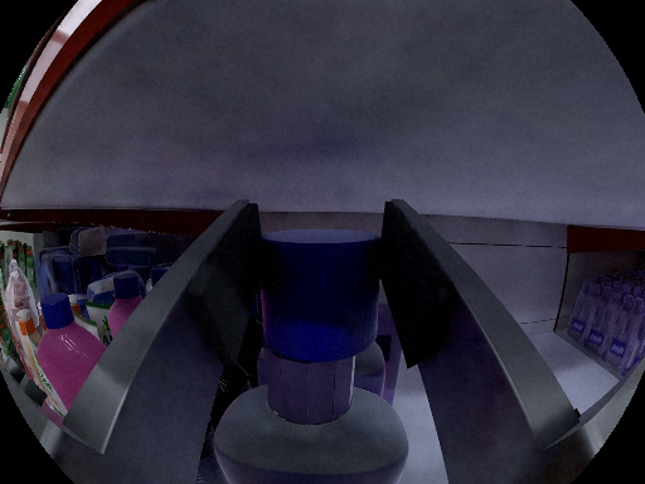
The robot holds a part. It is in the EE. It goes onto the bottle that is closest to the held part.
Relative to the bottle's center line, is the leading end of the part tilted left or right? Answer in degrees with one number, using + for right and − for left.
+1
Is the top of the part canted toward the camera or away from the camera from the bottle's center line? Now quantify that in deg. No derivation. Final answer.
Toward, 4°
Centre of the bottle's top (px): (309,337)
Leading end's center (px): (320,329)
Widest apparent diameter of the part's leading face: 113 px
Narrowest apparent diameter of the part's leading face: 56 px
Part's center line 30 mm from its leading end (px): (319,243)
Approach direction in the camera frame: [-0.01, 1.00, 0.08]
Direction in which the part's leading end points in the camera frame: [0.00, 0.99, 0.15]
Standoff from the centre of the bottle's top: 3 mm
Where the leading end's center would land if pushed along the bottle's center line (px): (320,337)
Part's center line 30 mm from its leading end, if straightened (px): (321,243)
